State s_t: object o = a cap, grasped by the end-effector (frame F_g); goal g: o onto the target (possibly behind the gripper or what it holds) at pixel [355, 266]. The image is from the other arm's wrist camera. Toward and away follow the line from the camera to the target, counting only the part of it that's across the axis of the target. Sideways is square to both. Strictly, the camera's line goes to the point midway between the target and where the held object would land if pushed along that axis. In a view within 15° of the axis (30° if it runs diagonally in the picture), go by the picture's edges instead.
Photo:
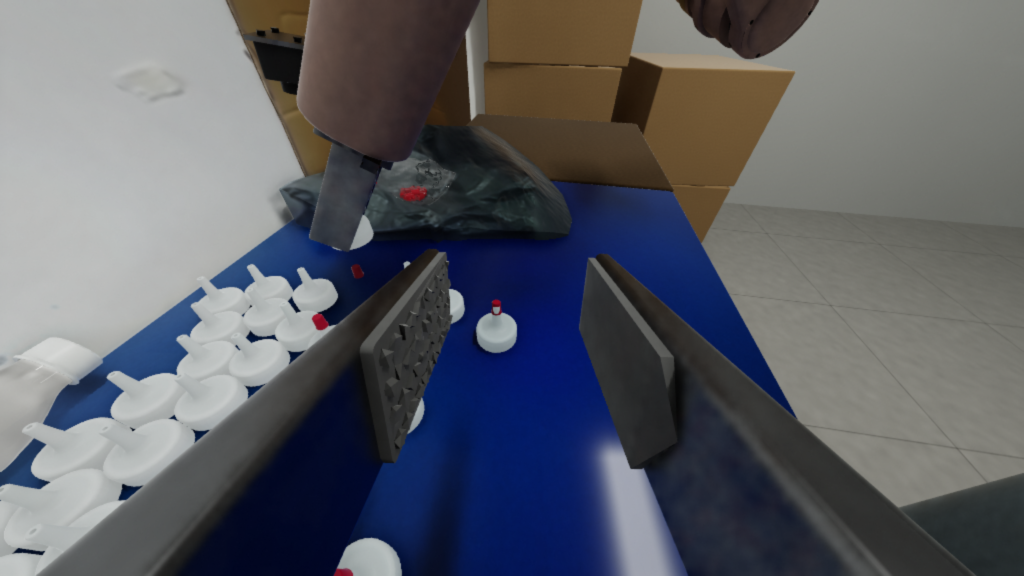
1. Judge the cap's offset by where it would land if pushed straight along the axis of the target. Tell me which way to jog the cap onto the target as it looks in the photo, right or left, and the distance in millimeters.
Left, 5.8 millimeters

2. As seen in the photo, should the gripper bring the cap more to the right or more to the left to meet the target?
It should bring it more to the left.
